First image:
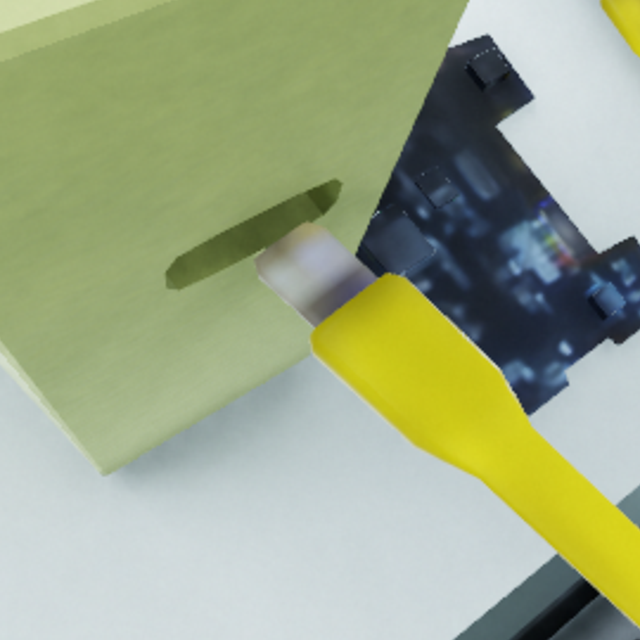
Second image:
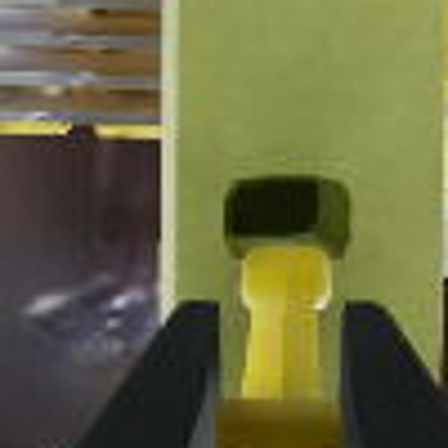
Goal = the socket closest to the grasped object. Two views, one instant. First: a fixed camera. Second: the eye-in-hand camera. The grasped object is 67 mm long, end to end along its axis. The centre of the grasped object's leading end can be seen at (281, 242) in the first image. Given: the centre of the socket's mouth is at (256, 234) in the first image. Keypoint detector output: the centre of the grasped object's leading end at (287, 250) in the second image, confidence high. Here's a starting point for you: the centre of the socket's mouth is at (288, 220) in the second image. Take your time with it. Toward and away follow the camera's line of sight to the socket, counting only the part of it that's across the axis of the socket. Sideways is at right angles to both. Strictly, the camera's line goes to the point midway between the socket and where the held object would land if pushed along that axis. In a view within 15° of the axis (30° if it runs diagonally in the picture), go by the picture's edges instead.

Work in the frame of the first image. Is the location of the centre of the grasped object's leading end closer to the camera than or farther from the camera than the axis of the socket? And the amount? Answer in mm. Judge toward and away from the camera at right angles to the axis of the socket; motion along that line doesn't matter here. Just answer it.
closer, 3 mm

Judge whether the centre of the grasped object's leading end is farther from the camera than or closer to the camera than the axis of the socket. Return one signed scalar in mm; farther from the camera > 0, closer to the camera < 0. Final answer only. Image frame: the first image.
-3

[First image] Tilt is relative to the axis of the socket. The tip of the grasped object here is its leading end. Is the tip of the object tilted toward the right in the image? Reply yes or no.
no
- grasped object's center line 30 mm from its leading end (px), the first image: (558, 502)
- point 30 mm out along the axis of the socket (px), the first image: (488, 520)
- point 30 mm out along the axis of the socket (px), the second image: (324, 250)
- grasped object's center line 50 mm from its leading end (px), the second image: (282, 377)
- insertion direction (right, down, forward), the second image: [-0.12, -0.01, 0.99]
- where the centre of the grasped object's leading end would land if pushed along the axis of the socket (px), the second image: (284, 248)
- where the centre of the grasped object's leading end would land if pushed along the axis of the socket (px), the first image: (263, 219)
